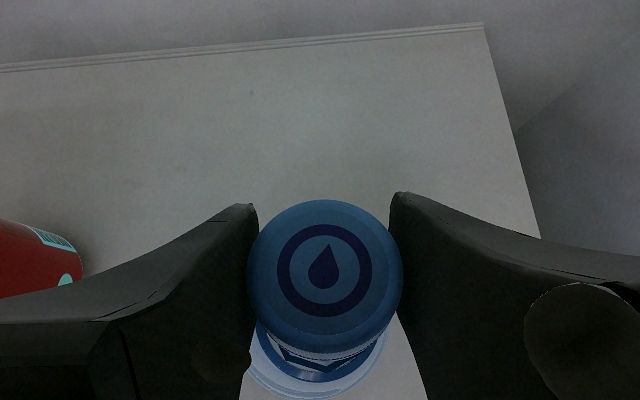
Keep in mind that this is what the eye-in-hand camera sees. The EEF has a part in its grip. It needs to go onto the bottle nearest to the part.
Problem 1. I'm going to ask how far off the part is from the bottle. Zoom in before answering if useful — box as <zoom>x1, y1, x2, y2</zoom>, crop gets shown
<zoom>160, 80, 480, 400</zoom>
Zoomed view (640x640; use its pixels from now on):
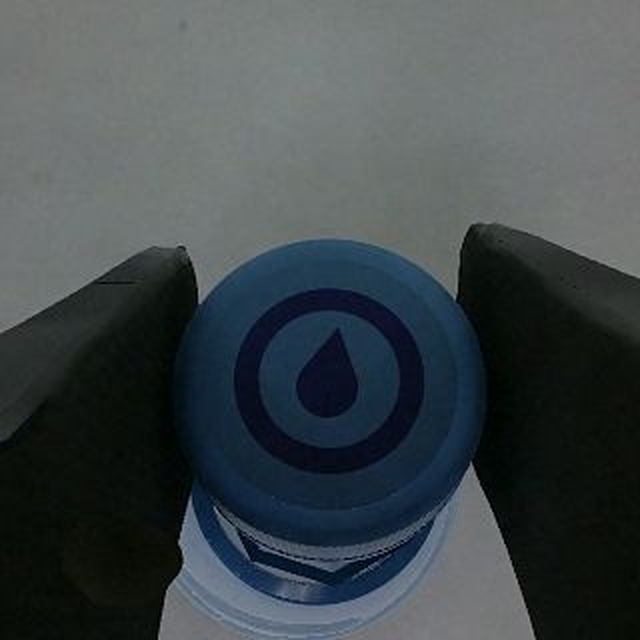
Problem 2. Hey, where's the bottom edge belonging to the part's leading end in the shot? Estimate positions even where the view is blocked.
(329, 563)
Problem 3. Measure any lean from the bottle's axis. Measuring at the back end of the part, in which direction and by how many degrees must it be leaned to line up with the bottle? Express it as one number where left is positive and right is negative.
-3°
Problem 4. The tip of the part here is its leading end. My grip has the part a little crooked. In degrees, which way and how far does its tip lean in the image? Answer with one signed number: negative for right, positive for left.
-3°
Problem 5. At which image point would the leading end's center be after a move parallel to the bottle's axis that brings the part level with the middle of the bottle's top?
(325, 414)
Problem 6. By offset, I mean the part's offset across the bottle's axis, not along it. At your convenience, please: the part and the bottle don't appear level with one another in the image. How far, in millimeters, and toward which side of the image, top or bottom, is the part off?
Toward the top, 6.1 mm
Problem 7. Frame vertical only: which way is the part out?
Toward the top
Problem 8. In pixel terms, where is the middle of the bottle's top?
(322, 468)
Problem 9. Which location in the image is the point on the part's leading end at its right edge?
(471, 409)
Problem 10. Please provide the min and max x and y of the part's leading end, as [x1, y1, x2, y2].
[186, 279, 471, 563]
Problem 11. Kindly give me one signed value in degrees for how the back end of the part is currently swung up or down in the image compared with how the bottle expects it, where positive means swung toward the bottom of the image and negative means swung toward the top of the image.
-10°
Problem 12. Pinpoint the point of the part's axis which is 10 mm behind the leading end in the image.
(329, 386)
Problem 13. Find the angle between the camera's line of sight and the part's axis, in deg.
14
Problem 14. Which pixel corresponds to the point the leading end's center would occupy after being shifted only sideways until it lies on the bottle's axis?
(325, 468)
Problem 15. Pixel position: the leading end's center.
(329, 410)
